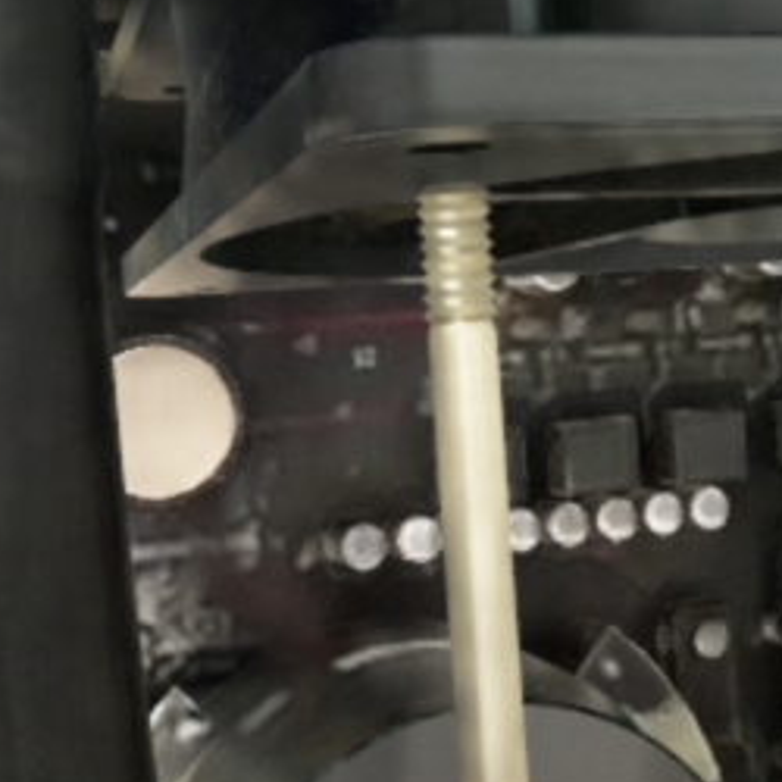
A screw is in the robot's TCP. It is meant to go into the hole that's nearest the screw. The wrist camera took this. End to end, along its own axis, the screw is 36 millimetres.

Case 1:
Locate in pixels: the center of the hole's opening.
(449, 147)
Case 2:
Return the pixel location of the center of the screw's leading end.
(451, 184)
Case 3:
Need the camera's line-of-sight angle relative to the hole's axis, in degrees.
84
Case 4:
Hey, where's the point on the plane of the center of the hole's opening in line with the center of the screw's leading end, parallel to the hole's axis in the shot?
(448, 143)
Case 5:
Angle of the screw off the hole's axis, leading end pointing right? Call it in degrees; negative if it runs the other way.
0
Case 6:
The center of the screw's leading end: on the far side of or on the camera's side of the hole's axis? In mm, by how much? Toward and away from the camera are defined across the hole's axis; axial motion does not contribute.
2 mm to the camera's side
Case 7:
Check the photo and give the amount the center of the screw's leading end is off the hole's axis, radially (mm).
2
